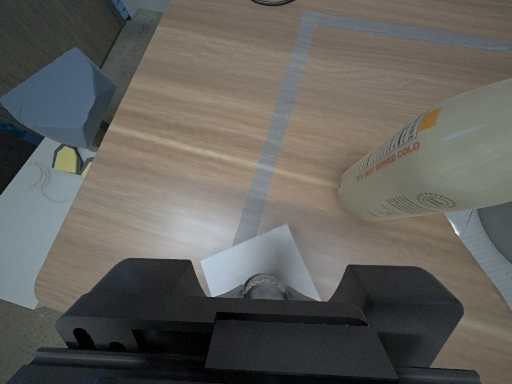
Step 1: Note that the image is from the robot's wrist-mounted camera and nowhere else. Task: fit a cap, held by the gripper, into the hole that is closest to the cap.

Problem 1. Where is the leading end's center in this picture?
(264, 297)

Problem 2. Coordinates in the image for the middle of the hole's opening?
(262, 296)

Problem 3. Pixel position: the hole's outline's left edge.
(241, 295)

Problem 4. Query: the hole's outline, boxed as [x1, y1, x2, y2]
[241, 273, 284, 320]

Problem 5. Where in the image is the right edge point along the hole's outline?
(284, 297)

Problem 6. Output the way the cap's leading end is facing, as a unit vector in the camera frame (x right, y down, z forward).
[0.04, 0.24, 0.97]

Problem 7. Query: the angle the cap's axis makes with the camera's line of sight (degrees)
15°

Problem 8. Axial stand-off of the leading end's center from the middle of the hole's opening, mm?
Hard to tell from this far: probably 5 to 25 mm. A closer look would settle it.

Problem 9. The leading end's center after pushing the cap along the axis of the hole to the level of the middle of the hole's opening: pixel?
(264, 291)

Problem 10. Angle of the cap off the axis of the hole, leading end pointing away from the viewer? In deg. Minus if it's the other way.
1

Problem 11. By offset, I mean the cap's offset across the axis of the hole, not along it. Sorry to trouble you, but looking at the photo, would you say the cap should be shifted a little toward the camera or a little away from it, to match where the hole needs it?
away
